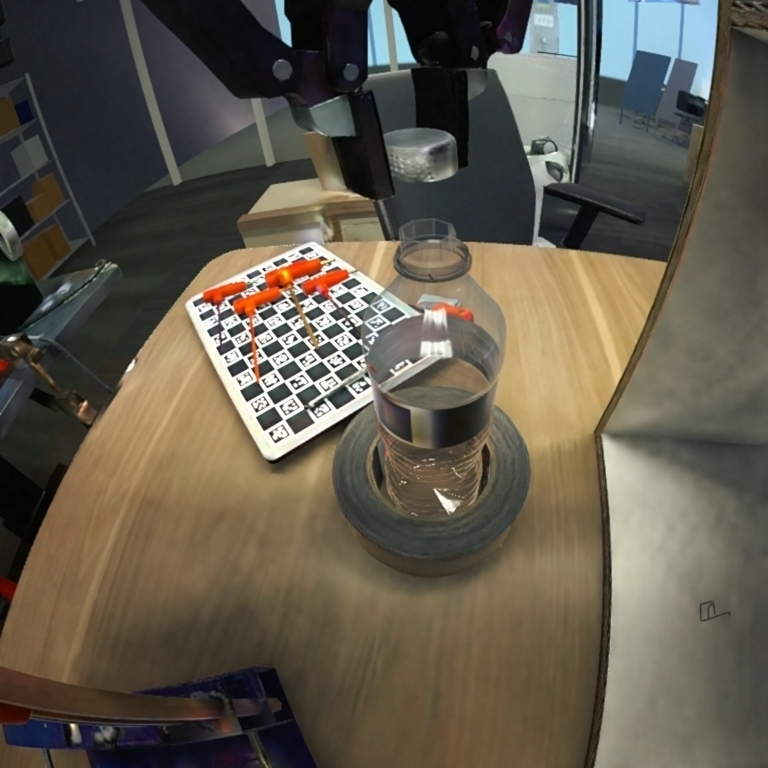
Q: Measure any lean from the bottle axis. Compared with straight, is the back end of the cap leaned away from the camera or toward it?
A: Toward the camera
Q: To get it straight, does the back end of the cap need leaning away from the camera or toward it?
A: Away from the camera
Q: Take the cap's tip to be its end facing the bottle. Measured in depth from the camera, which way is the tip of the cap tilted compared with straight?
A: Away from the camera
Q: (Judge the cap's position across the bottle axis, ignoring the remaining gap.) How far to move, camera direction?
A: 3 mm toward the camera.
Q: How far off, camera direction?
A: 3 mm too far from the camera.
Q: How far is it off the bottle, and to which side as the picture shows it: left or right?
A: 1 mm to the left
